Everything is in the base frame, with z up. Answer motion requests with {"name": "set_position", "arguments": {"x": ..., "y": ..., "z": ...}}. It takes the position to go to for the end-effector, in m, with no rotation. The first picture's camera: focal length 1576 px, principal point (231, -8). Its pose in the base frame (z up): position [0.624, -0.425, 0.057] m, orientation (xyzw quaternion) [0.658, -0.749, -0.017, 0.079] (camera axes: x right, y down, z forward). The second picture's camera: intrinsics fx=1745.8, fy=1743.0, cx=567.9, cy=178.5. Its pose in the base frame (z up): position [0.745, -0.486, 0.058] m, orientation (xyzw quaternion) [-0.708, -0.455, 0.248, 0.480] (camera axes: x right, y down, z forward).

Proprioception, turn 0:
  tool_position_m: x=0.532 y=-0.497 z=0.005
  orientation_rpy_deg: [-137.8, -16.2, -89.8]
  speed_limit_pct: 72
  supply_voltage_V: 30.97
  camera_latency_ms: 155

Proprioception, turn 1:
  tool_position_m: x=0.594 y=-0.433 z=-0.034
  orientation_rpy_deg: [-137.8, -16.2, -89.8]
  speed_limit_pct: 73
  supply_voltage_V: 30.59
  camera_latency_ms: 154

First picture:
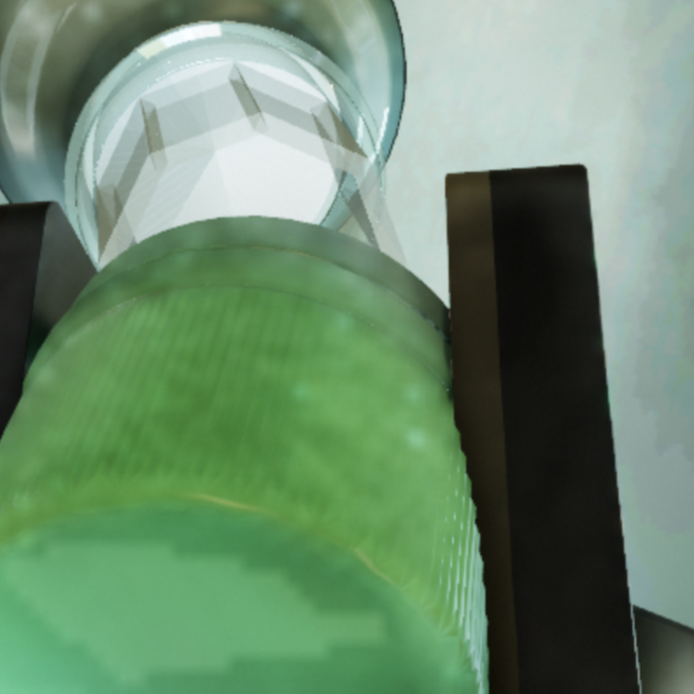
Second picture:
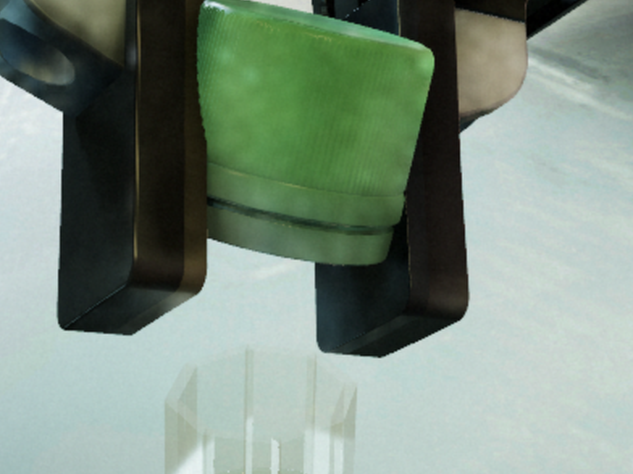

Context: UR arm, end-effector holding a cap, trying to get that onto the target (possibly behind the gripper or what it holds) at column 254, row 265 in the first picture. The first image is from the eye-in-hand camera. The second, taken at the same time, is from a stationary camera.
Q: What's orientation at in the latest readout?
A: [-137.8, -16.2, -89.8]

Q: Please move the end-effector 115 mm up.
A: {"name": "set_position", "arguments": {"x": 0.594, "y": -0.433, "z": 0.081}}
